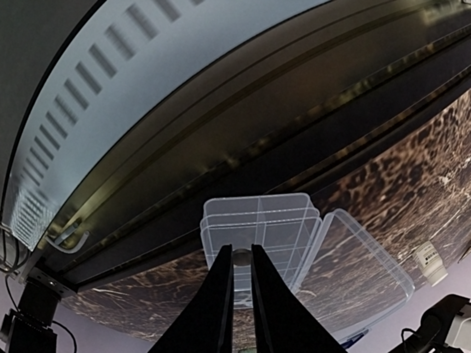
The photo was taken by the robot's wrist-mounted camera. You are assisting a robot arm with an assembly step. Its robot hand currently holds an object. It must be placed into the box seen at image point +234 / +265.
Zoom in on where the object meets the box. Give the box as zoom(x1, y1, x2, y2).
zoom(180, 150, 310, 280)
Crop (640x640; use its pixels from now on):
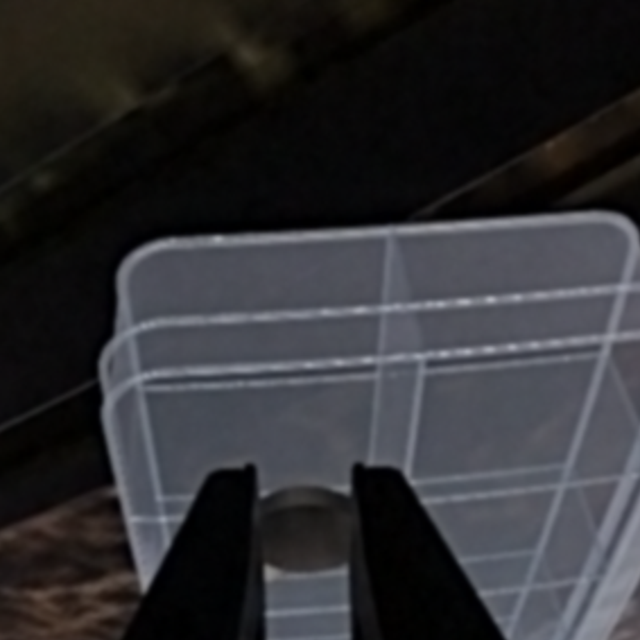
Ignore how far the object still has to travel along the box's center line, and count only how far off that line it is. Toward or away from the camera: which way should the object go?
Away from the camera
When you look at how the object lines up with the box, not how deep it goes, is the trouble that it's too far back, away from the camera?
No
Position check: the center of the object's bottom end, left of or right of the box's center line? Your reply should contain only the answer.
right
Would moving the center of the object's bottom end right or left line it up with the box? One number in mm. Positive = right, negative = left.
-4.6
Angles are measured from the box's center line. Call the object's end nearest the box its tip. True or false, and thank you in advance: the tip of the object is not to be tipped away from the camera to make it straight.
True
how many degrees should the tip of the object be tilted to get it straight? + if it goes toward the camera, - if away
+5°
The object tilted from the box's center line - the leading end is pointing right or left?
right
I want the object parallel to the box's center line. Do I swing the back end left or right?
right
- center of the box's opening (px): (268, 568)
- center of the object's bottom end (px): (305, 512)
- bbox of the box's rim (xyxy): [132, 505, 398, 617]
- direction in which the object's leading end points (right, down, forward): [0.01, -0.51, 0.86]
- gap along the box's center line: 5.2 mm
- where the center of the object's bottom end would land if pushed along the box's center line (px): (301, 472)
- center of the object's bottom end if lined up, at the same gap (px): (270, 604)
